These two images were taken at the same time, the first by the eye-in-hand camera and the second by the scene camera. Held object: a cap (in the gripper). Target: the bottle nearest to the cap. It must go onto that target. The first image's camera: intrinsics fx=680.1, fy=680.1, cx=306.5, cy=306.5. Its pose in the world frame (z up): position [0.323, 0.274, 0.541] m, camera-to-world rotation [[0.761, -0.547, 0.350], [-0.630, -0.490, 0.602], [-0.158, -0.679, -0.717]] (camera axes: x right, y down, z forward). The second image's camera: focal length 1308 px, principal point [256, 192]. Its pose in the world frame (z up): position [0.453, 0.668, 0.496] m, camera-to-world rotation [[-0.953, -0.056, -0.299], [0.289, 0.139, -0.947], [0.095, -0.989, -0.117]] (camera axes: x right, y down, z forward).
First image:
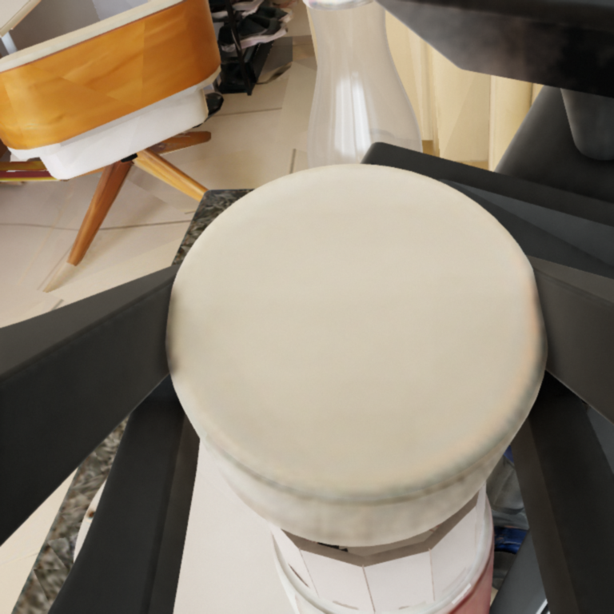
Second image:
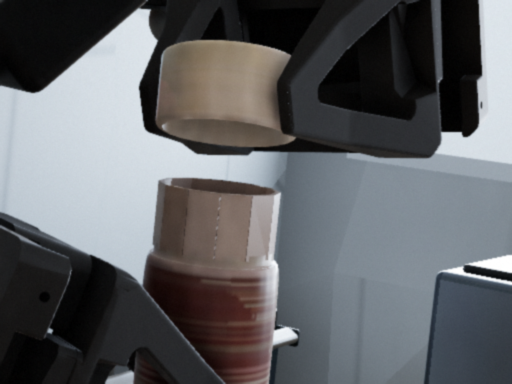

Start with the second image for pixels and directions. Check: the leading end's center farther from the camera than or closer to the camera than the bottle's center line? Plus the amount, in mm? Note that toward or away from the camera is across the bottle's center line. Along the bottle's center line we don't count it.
0 mm
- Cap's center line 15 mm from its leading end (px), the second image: [230, 81]
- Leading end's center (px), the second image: [225, 133]
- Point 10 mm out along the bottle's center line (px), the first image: [358, 410]
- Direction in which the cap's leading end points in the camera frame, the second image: [-0.09, 0.99, -0.14]
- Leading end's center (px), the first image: [352, 389]
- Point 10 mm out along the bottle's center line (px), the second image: [223, 150]
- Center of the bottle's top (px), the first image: [366, 449]
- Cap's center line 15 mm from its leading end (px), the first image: [353, 337]
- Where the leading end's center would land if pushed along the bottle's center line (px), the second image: [221, 186]
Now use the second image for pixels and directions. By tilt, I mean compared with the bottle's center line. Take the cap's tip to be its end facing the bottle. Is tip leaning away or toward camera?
toward
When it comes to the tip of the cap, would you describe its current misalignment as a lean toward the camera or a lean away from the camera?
Toward
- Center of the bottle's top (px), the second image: [219, 185]
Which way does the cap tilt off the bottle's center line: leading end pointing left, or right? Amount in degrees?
0 degrees
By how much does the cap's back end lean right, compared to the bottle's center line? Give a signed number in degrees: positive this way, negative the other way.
0
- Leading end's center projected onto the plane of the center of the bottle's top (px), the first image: [363, 449]
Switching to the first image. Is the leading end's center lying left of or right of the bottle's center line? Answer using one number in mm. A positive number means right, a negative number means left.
0
